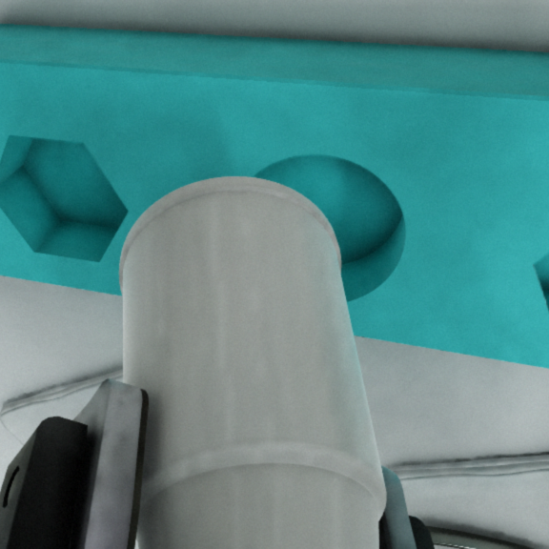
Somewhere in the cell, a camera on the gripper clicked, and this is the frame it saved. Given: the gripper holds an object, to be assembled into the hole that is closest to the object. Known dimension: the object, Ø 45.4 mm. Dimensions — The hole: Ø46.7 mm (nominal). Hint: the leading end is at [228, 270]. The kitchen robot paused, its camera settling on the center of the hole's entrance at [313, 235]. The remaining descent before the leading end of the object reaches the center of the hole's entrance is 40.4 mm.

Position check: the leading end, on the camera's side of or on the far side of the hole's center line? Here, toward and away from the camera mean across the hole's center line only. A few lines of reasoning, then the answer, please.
Leading end at [228, 270], hole at [313, 235]
Gap along the axis ≈ 40.4 mm
Pushed straight in, it lands at [264, 184]
Its miss has a component of 35.9 px towards the camera
Scale that way ≈ 3.32 px/mm
Offset = 35.9 / 3.32 = 10.8 mm
So: Camera's side

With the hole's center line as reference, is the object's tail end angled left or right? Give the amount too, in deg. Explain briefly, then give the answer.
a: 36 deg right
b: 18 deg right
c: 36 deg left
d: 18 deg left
Leading end at [228, 270]
50 mm back along its center line: [253, 497]
If it were straight, that would be at [146, 469]
The difference has a component of 110.1 px right
At about 7.14 px/mm, that's 110.1 / 7.14 = 15.4 mm
Its tail end leans asin(15.4 / 50) = 18° that way, so its leading end points left
So: b

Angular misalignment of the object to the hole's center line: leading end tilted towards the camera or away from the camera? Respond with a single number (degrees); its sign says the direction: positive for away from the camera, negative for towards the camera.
-2
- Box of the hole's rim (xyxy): [229, 154, 405, 304]
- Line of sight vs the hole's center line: 32 deg
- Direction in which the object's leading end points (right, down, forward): [-0.02, -0.65, 0.76]
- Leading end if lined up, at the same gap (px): [291, 332]
